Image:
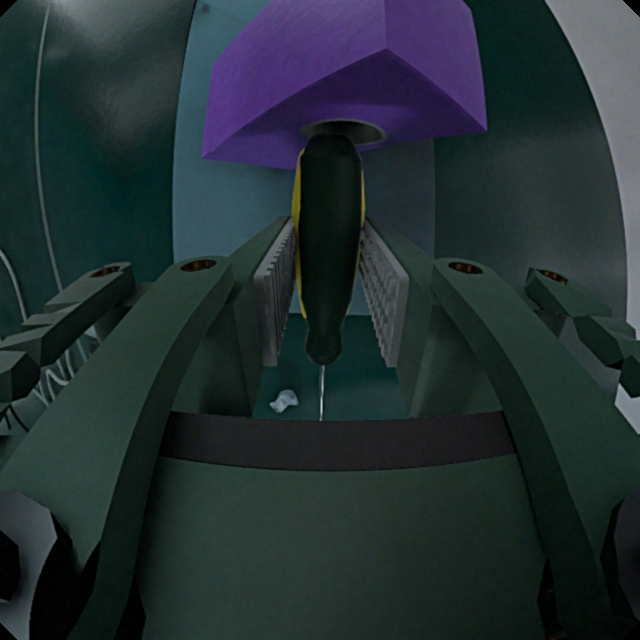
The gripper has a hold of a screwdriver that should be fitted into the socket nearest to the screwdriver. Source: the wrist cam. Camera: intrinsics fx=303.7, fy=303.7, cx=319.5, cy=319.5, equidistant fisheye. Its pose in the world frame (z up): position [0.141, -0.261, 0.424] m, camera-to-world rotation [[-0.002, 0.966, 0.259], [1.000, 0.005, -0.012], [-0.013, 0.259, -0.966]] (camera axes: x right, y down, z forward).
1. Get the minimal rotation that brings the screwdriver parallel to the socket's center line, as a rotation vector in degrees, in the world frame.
[0, -9, 0]
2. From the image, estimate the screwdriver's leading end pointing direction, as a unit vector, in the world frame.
[-0.99, 0.03, 0.16]
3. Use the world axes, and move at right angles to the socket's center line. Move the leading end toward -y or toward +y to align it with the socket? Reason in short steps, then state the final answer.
Move to the right ≈ 4.9 mm, along [0.04, 1.00, 0.03]
Move away from the viewer ≈ 4.5 mm, along [0.00, 0.03, -1.00]
y: 4.9 × 1.0 + 4.5 × 0.03 = 5.0 mm
Answer: +y
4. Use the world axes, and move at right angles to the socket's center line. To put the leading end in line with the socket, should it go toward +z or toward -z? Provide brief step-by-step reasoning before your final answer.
Move to the right ≈ 4.9 mm, along [0.04, 1.00, 0.03]
Move away from the viewer ≈ 4.5 mm, along [0.00, 0.03, -1.00]
z: 4.9 × 0.03 + 4.5 × -1.0 = -4.4 mm
Answer: -z
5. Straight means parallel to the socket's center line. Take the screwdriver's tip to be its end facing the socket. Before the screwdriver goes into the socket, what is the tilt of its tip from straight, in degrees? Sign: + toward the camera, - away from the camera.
+9°
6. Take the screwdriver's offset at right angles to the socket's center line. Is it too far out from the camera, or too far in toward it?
Too far in toward the camera, 4.5 mm.
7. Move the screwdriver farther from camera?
Yes
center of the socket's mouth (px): [344, 133]
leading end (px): [331, 133]
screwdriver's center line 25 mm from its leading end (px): [328, 199]
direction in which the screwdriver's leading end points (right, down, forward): [0.03, -0.91, -0.41]
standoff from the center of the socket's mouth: 1.8 mm
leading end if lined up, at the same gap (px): [344, 137]
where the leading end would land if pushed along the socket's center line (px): [331, 129]
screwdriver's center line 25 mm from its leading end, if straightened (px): [328, 198]
